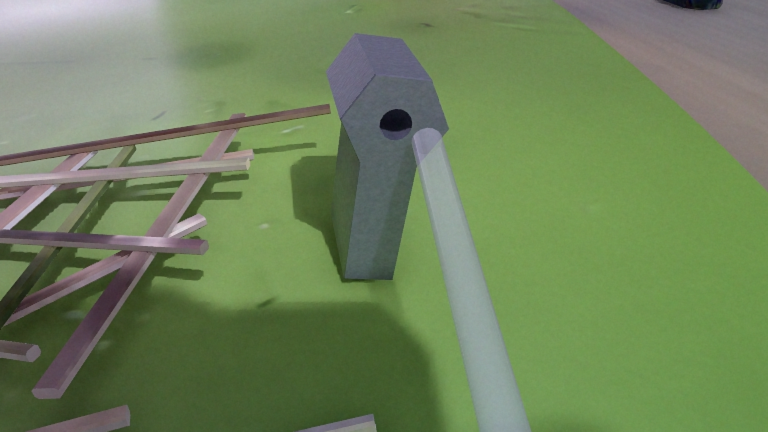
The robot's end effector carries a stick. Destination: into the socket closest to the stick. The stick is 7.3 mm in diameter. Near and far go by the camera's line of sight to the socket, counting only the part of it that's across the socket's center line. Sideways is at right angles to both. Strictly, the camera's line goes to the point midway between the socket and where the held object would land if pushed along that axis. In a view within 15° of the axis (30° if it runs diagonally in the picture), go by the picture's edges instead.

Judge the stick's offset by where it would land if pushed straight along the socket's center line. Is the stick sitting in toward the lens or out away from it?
out

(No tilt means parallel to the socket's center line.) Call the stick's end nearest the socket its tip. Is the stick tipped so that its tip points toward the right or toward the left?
Its tip points toward the right.

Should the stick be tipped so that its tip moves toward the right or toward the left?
Its tip should move toward the left.

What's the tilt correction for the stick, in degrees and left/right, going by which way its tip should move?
8° left

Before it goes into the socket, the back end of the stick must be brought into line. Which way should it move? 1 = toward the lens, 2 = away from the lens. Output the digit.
1

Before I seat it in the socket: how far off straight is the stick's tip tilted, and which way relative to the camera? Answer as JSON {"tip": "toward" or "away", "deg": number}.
{"tip": "toward", "deg": 7}

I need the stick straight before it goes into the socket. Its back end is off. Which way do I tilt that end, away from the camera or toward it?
Toward the camera.

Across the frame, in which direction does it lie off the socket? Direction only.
right
